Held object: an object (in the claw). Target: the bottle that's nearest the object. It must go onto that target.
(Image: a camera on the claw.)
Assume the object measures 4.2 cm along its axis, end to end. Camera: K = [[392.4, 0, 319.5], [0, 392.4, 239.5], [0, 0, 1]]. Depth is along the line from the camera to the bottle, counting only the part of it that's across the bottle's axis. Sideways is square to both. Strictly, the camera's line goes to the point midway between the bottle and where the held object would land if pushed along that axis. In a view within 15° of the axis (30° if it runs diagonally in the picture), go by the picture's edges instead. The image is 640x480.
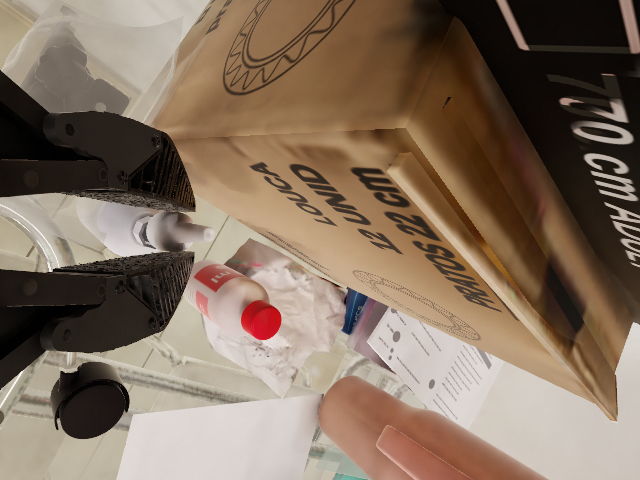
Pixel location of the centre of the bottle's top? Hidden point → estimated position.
(154, 234)
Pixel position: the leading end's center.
(165, 231)
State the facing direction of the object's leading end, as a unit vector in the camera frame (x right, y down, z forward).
[-0.72, -0.05, 0.70]
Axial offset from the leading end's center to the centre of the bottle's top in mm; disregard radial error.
1.7 mm
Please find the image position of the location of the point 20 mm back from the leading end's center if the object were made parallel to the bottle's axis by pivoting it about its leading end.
(179, 238)
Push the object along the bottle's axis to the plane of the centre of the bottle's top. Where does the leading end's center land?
(164, 230)
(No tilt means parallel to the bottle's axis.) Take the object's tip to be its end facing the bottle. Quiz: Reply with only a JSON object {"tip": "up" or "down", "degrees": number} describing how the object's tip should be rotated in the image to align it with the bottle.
{"tip": "up", "degrees": 9.9}
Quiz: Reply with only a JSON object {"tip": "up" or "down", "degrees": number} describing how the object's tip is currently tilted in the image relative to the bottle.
{"tip": "down", "degrees": 9.9}
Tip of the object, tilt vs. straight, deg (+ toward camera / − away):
2.7°
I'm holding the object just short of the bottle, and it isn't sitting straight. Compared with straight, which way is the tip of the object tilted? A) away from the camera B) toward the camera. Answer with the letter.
B
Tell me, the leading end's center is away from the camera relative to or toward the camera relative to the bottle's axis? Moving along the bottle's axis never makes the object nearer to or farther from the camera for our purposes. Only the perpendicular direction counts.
Away
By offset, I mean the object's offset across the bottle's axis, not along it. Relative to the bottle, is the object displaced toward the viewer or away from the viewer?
Away from the viewer
